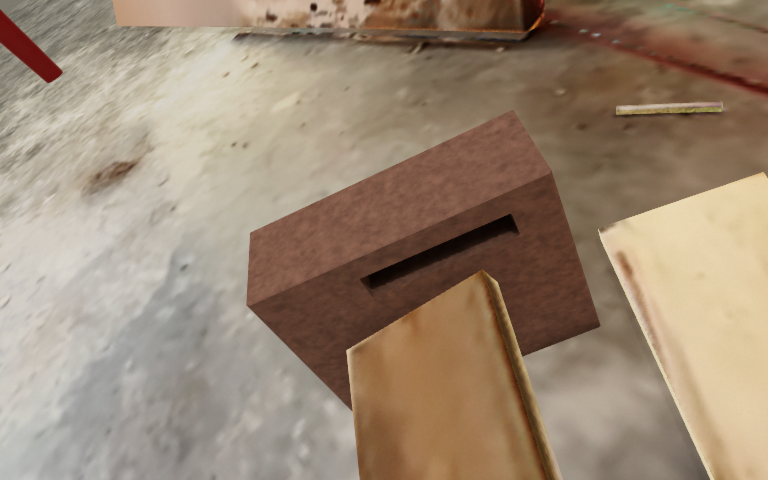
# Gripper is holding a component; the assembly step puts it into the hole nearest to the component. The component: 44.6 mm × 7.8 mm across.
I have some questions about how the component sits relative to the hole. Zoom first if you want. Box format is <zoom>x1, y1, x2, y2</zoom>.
<zoom>200, 90, 590, 480</zoom>
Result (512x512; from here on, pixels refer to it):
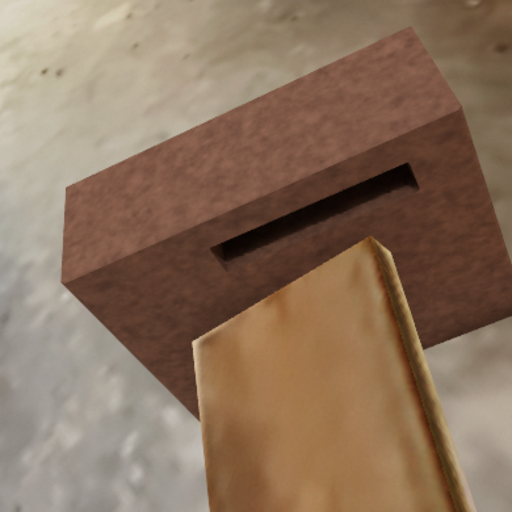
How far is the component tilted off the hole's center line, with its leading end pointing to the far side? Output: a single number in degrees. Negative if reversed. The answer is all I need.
-2.4
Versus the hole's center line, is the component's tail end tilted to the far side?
yes
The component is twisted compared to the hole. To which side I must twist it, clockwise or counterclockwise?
Clockwise
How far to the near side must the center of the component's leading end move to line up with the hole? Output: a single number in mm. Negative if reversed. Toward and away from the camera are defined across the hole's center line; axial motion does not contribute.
1.5
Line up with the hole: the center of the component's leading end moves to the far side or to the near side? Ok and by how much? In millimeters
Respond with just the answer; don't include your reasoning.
1.5 mm to the near side
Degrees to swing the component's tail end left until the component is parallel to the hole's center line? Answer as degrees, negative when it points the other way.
-1.8
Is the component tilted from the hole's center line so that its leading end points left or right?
right
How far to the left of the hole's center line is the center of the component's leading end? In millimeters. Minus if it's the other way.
9.7
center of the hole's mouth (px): (313,219)
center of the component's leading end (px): (286,297)
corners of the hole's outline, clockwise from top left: (208,248), (408,161), (420,190), (226,272)
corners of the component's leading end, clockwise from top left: (190,341), (368,230), (390,249), (215,355)
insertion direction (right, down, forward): [-0.14, -0.65, 0.74]
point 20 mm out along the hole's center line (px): (335,289)
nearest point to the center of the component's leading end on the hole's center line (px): (332,279)
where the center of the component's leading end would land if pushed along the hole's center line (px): (271,236)
